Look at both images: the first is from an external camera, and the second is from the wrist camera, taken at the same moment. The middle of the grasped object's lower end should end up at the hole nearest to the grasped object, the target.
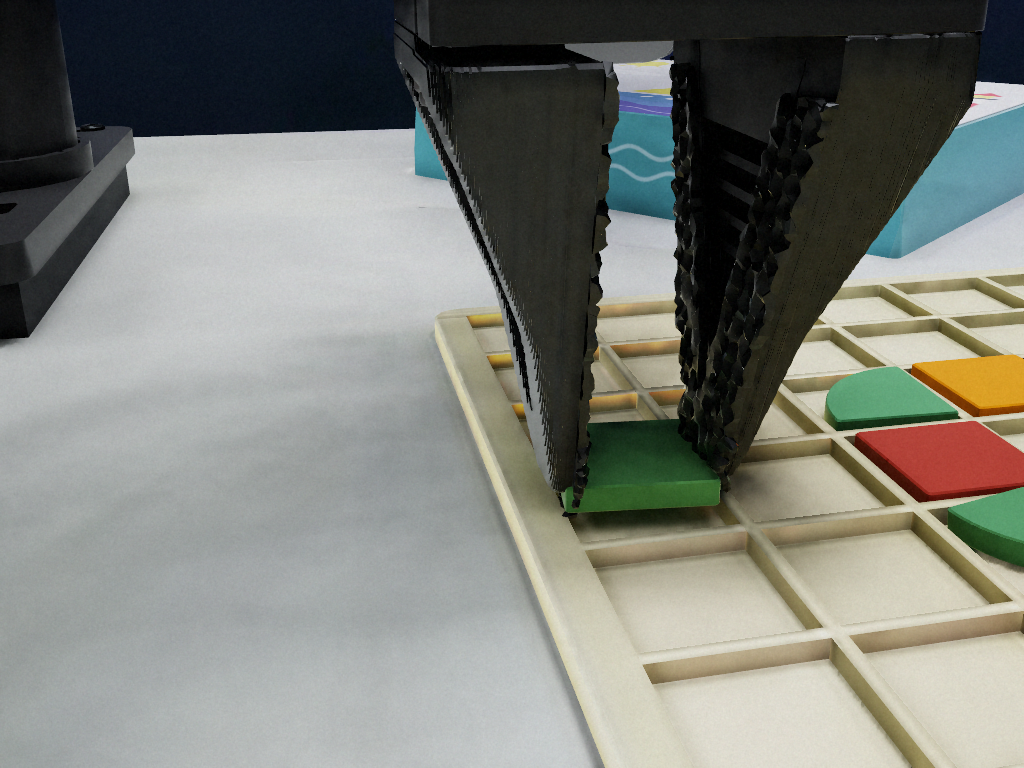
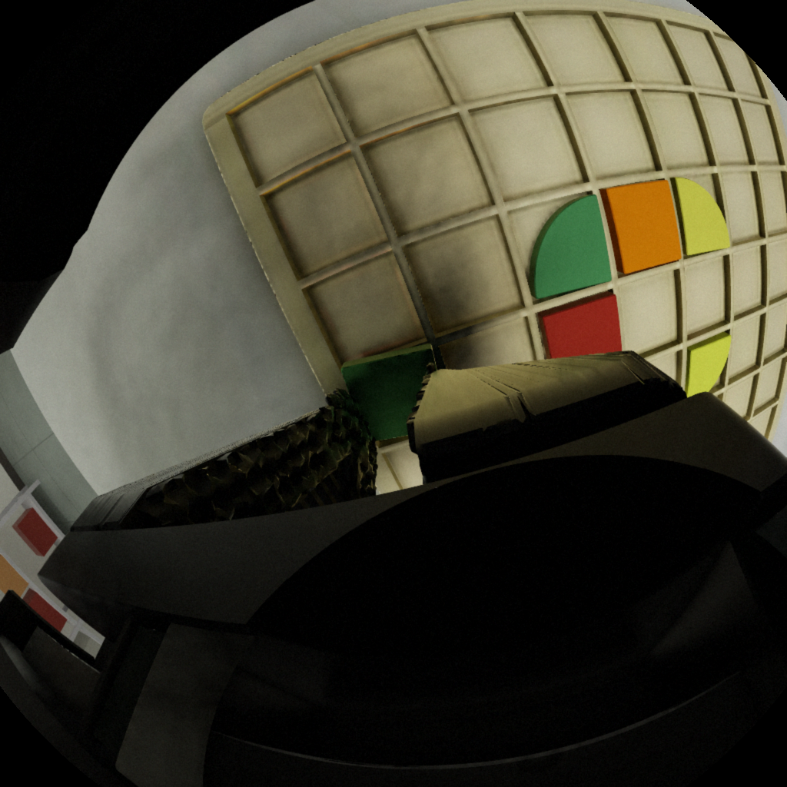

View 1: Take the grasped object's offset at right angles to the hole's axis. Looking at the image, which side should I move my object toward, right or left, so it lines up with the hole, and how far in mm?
Right, 1 mm

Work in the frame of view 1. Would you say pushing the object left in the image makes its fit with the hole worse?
Yes

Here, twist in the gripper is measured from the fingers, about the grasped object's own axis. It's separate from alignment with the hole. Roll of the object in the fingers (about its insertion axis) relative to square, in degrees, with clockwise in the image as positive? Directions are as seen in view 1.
5.4°

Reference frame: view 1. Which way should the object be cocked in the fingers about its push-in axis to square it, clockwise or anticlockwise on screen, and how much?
anticlockwise, 5.4°

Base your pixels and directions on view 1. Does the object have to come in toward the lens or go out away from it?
in

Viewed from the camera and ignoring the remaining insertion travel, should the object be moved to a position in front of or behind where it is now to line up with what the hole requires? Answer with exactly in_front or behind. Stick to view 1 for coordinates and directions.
in_front

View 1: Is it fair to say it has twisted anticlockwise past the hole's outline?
No

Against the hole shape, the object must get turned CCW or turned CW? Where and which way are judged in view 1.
CCW
